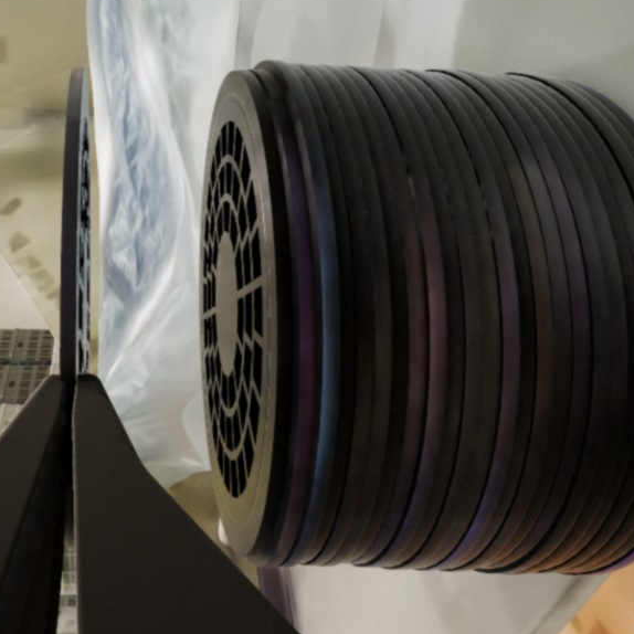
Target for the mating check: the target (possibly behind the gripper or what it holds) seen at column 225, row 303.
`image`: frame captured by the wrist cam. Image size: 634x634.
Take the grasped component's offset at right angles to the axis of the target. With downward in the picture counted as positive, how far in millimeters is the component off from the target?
-0.9 mm
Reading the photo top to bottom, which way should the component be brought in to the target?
Toward the bottom
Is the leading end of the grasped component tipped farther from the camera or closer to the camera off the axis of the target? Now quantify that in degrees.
1 degree farther
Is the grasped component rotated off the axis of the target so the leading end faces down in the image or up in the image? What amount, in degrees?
0 degrees
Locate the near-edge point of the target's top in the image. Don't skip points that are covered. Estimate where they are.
[276, 304]
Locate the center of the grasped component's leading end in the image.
[85, 298]
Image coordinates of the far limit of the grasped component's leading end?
[90, 298]
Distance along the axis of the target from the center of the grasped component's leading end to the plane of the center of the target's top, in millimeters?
30.6 mm
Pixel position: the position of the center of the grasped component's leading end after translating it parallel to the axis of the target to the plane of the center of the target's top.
[224, 299]
